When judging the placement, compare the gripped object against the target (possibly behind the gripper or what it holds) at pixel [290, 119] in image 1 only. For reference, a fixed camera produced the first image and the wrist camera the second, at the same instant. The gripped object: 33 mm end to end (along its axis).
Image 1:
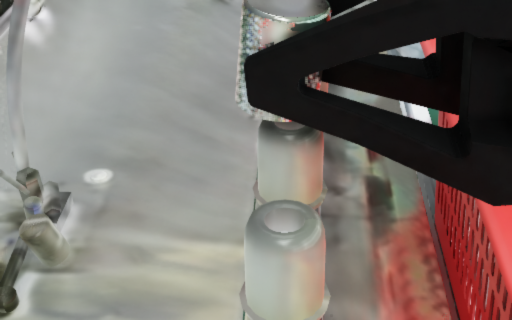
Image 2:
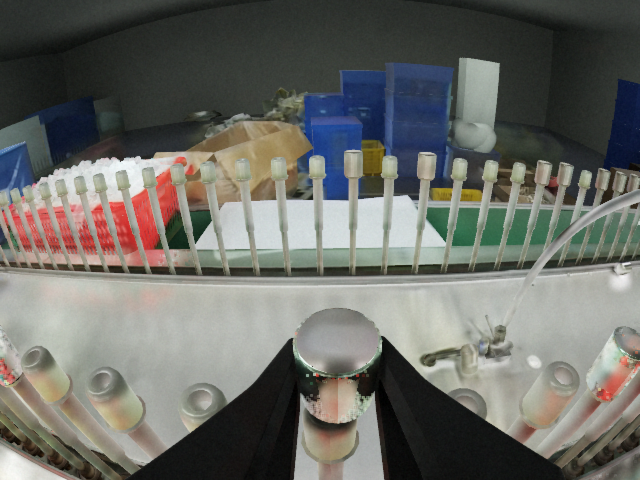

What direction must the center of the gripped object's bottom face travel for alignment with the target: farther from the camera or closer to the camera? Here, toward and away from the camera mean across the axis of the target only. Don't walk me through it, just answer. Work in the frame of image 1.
Closer

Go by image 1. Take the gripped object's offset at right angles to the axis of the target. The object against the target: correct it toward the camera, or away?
toward the camera

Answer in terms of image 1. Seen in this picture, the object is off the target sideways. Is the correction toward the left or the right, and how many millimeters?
Toward the right, 4.6 mm

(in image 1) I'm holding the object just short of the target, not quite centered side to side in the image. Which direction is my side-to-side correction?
Rightward.

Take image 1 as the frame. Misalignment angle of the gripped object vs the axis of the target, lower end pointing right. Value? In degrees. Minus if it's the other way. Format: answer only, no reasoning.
-5

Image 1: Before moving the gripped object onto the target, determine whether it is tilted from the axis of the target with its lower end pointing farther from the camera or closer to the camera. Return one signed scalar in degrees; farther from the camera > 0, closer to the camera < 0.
1
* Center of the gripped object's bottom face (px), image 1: (276, 100)
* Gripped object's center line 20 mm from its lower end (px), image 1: (282, 40)
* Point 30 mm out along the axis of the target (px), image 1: (293, 28)
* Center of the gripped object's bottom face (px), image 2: (337, 391)
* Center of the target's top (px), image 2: (329, 409)
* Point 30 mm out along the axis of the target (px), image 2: (329, 359)
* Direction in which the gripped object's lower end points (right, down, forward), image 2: [0.04, 0.81, 0.58]
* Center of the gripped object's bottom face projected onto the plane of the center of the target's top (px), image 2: (337, 398)
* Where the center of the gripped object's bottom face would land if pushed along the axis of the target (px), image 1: (276, 115)

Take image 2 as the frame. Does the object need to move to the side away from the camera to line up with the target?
No

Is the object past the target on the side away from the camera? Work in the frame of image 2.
Yes
